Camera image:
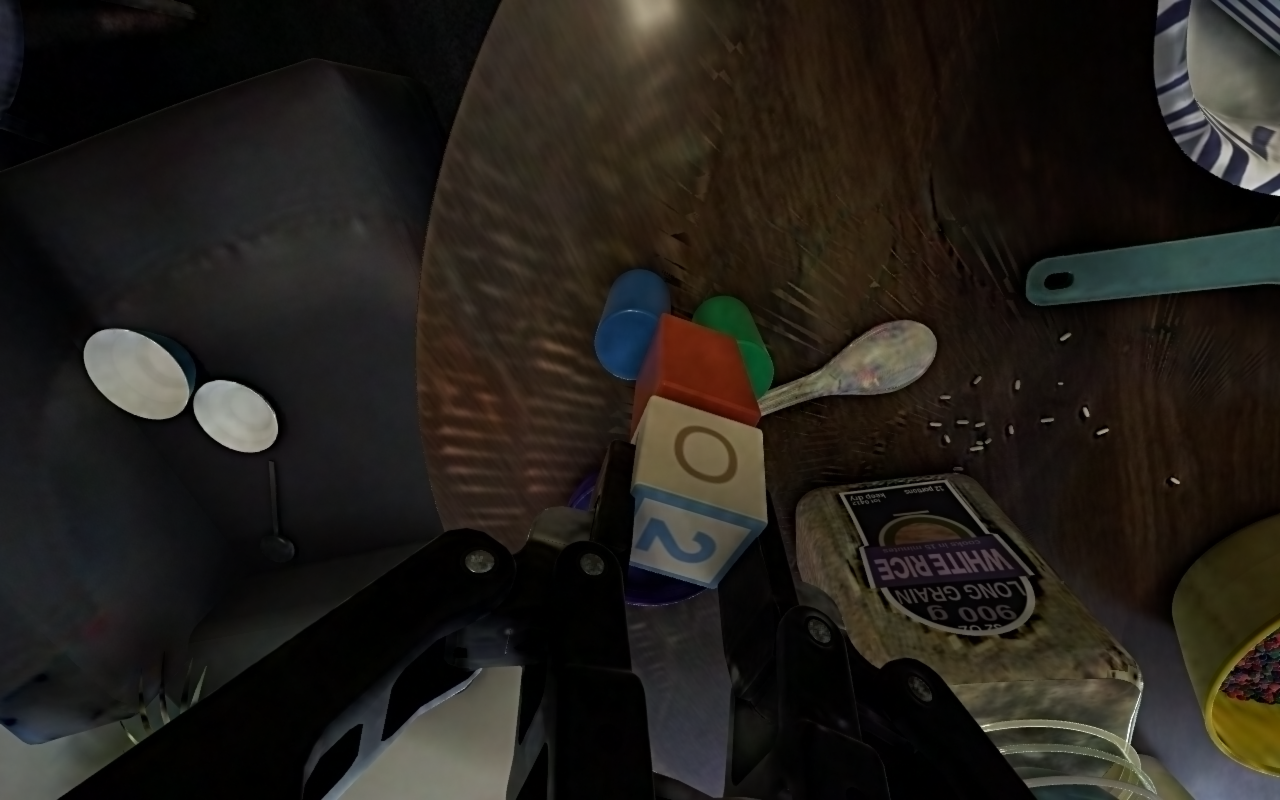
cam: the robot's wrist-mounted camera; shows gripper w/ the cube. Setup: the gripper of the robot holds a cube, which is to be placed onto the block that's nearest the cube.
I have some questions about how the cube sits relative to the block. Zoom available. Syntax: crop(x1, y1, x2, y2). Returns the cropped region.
crop(600, 350, 860, 610)
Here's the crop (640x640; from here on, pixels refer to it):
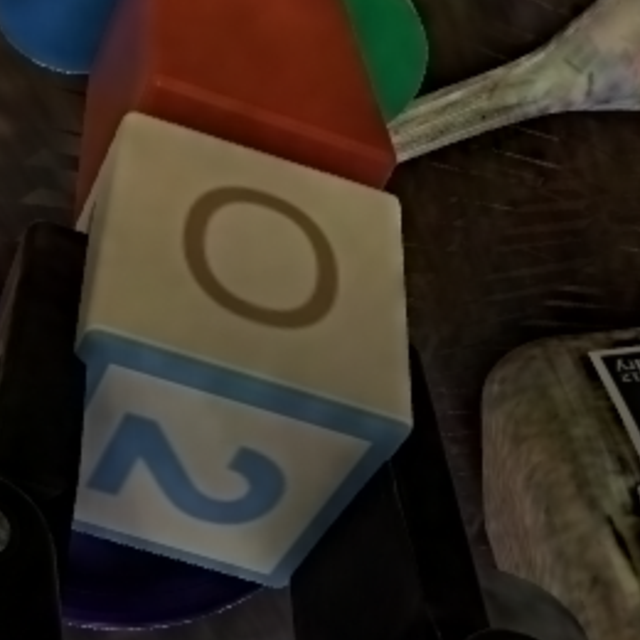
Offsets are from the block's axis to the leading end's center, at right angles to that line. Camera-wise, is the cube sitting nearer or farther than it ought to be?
nearer
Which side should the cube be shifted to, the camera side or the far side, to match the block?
The far side, 1 mm.
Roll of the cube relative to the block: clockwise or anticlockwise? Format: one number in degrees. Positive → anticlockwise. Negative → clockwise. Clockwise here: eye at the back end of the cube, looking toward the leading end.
1
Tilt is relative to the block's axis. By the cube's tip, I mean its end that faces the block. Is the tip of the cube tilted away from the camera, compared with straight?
No
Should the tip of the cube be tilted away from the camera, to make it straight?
Yes
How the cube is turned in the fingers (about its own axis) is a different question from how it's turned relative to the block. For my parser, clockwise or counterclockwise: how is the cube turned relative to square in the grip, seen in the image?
counterclockwise
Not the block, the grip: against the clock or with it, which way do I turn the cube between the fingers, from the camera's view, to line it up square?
with
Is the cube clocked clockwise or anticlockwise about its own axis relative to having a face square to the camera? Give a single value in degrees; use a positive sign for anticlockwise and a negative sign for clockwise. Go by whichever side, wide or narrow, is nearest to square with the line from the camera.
-17
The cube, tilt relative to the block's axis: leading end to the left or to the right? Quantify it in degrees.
Right, 7 degrees
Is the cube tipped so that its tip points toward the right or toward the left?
Its tip points toward the right.
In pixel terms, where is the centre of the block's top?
(227,225)
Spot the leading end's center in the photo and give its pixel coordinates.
(215,242)
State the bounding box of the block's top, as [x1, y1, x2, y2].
[63, 73, 403, 361]
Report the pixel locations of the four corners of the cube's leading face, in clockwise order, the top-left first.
(127,102), (404,192), (290,362), (47,287)
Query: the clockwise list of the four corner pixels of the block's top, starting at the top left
(151,73), (403,159), (296,361), (63,287)
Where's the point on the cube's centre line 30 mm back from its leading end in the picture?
(195,471)
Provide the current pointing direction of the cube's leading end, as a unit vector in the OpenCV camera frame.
[0.13, -0.65, 0.75]
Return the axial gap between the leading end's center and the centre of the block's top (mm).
5 mm
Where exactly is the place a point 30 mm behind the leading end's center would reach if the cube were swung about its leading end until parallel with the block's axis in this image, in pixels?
(227,420)
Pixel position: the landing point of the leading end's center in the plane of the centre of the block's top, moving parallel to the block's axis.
(213,219)
